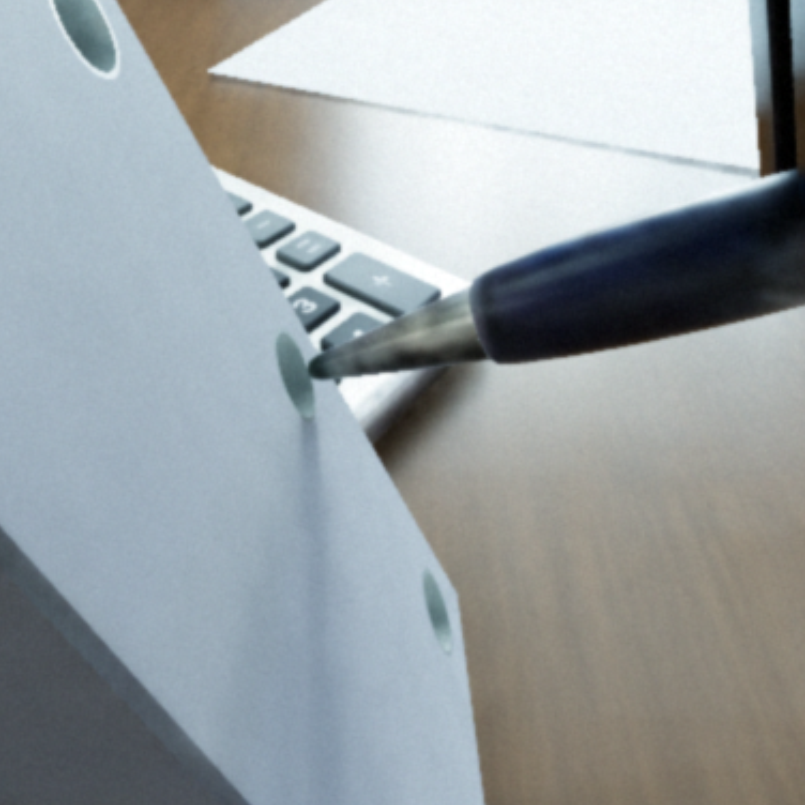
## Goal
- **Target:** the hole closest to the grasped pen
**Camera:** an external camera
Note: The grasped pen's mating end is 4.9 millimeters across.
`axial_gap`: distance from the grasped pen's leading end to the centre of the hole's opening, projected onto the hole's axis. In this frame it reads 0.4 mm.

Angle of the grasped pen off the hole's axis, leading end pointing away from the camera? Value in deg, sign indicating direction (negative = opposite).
8

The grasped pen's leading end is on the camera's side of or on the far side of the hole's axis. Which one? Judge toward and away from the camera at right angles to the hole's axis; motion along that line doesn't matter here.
Far side

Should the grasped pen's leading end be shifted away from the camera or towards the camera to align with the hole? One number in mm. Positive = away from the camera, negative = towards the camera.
-2.8

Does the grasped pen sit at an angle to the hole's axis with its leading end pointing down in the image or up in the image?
Up

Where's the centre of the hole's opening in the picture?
(295, 374)

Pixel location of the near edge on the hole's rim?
(282, 379)

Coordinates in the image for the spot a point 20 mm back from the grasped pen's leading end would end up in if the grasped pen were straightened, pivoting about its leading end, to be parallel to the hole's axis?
(514, 293)

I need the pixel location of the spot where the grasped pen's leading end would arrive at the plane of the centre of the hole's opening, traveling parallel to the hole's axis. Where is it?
(305, 372)
